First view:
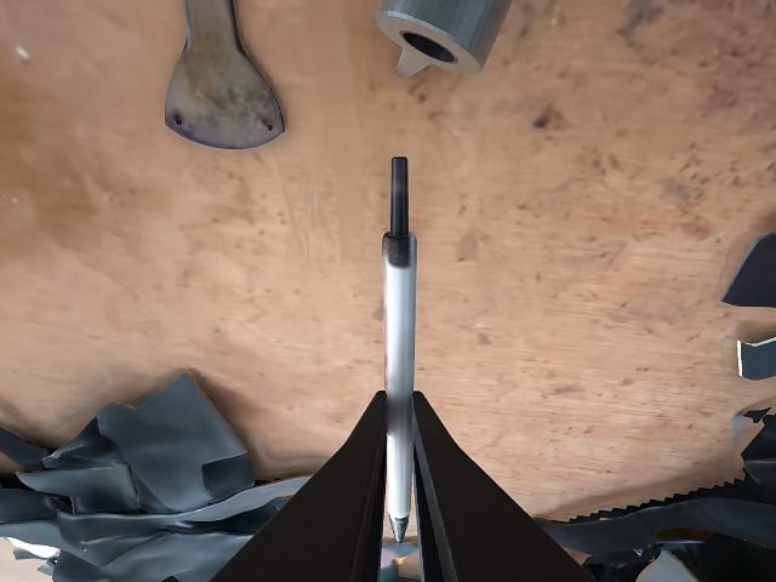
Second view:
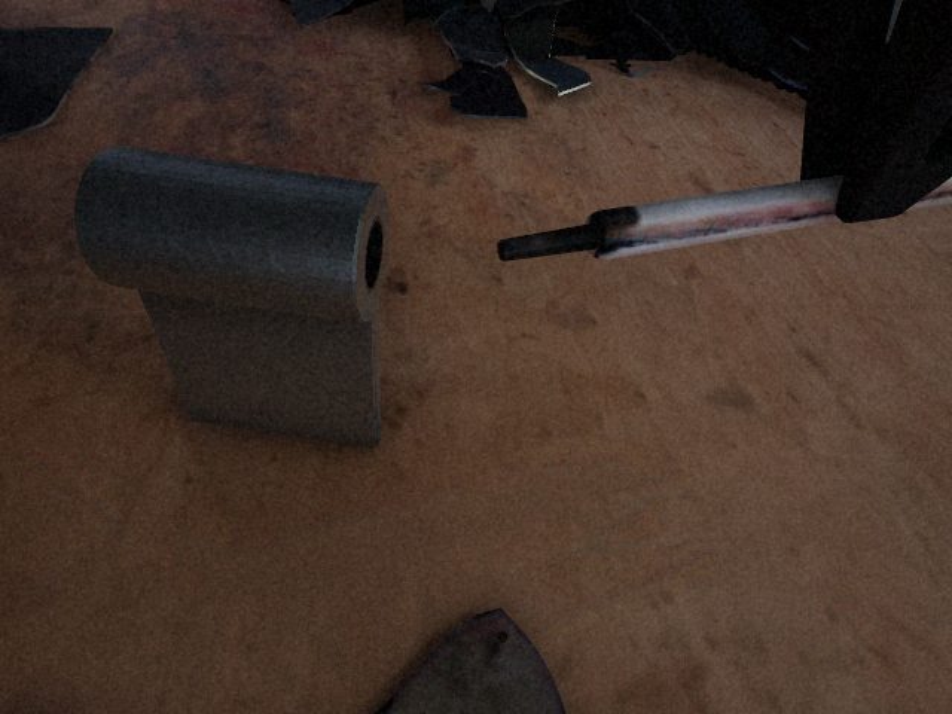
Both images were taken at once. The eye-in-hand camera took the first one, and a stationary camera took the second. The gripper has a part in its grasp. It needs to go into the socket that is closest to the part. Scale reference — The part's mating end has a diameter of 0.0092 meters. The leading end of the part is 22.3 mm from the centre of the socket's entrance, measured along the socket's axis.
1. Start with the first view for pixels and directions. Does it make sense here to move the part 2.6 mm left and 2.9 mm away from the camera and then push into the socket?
Not yet. Tilt the part's tail end 23° left and 3° away from the camera, pivoting on its leading end. Then make that move, and slide it straight in.
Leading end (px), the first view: (399, 156)
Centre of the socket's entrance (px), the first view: (428, 48)
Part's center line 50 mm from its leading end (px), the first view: (399, 338)
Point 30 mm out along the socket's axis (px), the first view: (378, 182)
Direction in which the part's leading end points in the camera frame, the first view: [-0.01, -0.92, -0.39]
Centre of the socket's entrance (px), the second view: (374, 254)
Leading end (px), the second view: (498, 251)
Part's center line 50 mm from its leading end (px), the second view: (738, 214)
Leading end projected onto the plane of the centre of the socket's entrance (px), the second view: (376, 233)
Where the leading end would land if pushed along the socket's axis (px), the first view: (441, 50)
